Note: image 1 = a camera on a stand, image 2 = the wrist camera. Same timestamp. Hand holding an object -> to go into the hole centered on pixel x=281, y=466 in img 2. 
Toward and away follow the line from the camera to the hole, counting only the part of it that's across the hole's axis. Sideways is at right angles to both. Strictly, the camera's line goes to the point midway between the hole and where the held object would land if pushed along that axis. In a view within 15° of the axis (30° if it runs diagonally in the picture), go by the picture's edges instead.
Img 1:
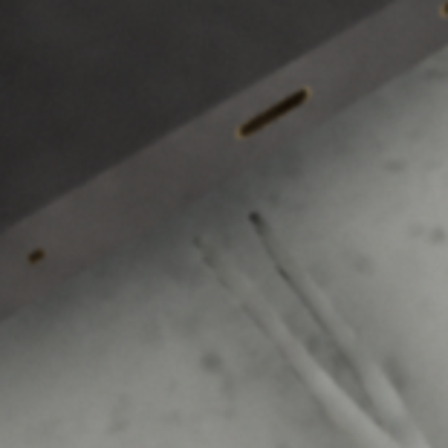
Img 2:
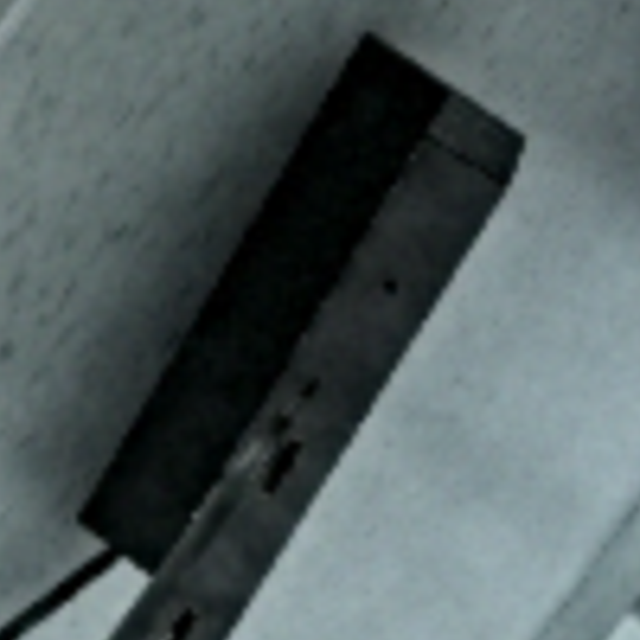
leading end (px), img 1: (225, 226)
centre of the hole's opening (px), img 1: (273, 113)
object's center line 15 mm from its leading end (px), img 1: (315, 342)
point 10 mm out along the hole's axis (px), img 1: (330, 176)
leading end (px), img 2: (295, 399)
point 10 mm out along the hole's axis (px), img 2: (268, 491)
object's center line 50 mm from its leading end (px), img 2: (208, 524)
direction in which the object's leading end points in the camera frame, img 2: [0.18, -0.30, 0.94]
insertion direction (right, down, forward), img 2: [0.15, -0.31, 0.94]
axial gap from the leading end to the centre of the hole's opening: 6.5 mm
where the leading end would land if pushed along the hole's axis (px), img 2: (303, 385)
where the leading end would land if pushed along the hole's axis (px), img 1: (191, 183)
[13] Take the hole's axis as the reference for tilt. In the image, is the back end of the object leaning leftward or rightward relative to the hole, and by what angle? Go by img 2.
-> Leftward, 2°
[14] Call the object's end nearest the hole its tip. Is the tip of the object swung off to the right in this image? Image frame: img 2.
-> Yes.
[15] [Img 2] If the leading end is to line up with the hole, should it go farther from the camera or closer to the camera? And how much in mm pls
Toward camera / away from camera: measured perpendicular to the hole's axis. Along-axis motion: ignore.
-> farther, 10.0 mm
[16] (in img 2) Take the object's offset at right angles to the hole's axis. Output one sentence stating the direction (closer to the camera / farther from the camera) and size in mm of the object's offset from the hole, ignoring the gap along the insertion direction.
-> The object is 10.0 mm closer to the camera.
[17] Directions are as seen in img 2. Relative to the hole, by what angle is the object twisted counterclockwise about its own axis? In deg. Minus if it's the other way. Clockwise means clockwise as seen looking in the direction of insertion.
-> -17
